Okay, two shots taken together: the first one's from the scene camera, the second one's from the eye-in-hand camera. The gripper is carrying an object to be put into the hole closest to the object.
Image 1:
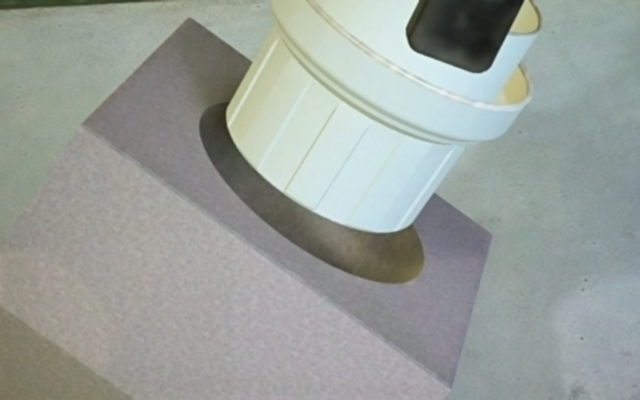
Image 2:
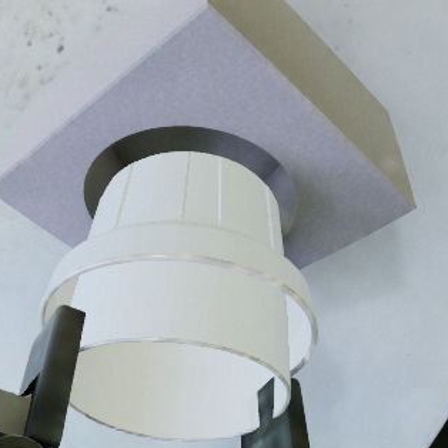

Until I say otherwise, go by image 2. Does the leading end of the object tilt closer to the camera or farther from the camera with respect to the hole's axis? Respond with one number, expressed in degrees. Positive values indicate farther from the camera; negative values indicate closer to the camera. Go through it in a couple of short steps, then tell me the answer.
If it were straight, the object would be seen about 50° from end-on
It's seen about 45° from end-on
Its tail end leans 50 - 45 = 5° closer to the camera, so its leading end points farther from the camera
Answer: 5
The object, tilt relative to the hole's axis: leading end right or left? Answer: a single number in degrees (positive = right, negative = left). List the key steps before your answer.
Leading end at (188, 218)
50 mm back along its center line: (175, 350)
If it were straight, that would be at (171, 356)
The difference has a component of 3.5 px right
At about 3.83 px/mm, that's 3.5 / 3.83 = 0.9 mm
Its tail end leans asin(0.9 / 50) = 1° that way, so its leading end points left
Answer: -1
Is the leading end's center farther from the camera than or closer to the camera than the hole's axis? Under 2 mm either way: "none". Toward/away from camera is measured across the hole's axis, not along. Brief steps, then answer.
Image 2: leading end at (188, 218), hole at (189, 208)
Image 1: leading end at (319, 164), hole at (313, 190)
Let g be the gap along the axis, d the offset away from image 2's camera, and s the offset to the right in image 2
s ≈ 0.3 mm
In image 2 it looks 3.6 mm out along the axis: 0.75 g + 0.66 d = 3.6
In image 1 it looks -2.8 mm across the axis (right is positive): 0.72 d - 0.69 s = -2.8
Solving: g = 8.0 mm, d = -3.6 mm
Answer: Closer
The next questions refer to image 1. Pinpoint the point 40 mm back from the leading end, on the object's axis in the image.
(395, 44)
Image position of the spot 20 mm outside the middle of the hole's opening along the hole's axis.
(355, 134)
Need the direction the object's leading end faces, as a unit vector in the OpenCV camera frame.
[-0.49, 0.76, 0.42]
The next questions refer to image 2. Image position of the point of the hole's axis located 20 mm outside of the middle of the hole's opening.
(183, 254)
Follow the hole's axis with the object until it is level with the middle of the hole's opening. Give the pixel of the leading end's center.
(191, 201)
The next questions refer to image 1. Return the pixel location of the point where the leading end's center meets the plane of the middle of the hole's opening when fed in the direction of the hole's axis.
(303, 186)
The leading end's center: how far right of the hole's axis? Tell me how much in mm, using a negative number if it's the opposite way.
-2.8
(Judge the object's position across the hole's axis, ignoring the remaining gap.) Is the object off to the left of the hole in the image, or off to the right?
It's off to the left.
